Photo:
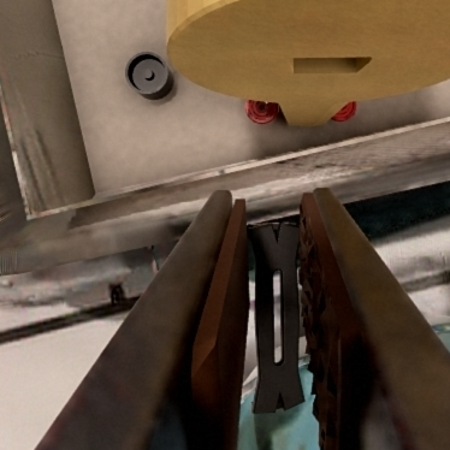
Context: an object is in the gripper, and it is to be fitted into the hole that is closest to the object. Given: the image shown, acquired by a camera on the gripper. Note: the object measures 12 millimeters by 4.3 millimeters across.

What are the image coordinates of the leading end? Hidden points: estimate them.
(273, 222)
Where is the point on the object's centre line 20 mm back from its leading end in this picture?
(275, 315)
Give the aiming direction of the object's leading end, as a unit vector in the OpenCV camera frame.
[-0.02, -1.00, 0.00]
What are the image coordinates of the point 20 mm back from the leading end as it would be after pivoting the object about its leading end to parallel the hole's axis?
(275, 315)
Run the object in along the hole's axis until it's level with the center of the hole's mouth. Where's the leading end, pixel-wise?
(270, 63)
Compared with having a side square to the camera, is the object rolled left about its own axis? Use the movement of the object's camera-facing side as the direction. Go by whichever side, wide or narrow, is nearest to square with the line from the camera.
no
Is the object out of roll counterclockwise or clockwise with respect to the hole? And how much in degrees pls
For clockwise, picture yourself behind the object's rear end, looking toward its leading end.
22 deg clockwise
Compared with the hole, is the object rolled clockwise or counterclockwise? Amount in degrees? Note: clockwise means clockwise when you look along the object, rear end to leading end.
22 deg clockwise
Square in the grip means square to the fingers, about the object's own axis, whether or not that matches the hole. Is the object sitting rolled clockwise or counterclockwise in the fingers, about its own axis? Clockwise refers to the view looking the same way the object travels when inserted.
clockwise
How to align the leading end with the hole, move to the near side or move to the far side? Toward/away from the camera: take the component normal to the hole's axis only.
far side
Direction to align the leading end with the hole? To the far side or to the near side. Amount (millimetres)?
3.0 mm to the far side
